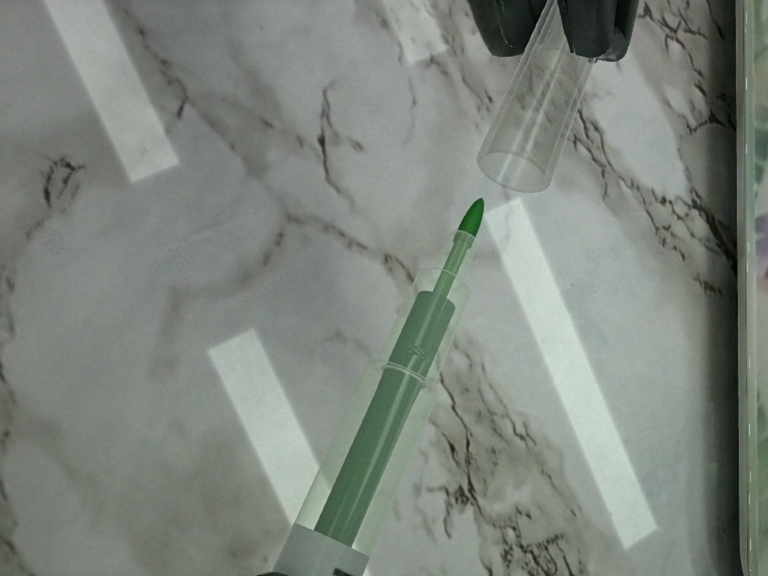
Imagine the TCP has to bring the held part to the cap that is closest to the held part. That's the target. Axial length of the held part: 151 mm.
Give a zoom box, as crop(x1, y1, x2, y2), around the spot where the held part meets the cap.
crop(360, 100, 600, 340)
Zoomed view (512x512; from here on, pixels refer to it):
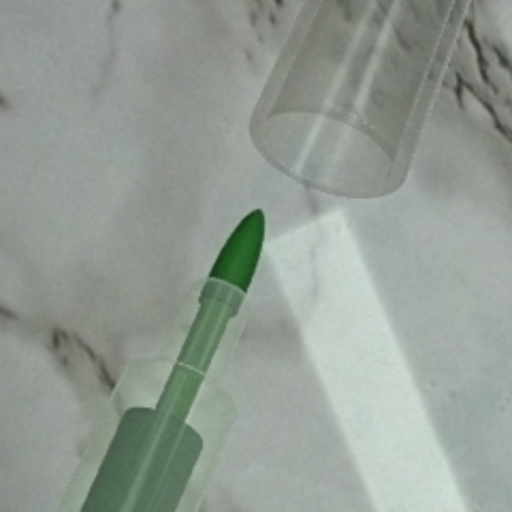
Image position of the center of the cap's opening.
(325, 152)
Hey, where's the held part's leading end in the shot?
(260, 209)
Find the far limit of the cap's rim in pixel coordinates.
(313, 181)
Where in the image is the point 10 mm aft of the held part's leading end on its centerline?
(201, 343)
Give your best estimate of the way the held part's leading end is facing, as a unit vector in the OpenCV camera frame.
[0.40, -0.86, 0.32]
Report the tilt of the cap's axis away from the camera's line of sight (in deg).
62
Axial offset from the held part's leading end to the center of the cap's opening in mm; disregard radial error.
4 mm
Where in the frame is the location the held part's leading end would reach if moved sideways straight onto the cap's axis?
(302, 210)
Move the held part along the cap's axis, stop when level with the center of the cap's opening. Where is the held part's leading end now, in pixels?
(284, 152)
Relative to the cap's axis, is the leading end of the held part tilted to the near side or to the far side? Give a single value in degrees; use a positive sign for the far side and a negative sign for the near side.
1
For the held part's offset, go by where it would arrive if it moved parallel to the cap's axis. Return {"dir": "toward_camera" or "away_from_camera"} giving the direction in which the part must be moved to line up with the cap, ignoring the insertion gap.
{"dir": "toward_camera"}
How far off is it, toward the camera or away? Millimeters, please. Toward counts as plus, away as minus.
-2 mm
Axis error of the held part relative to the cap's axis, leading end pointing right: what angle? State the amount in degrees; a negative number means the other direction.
1
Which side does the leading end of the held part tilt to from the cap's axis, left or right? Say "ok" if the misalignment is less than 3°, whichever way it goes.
ok
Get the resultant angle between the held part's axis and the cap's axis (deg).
1
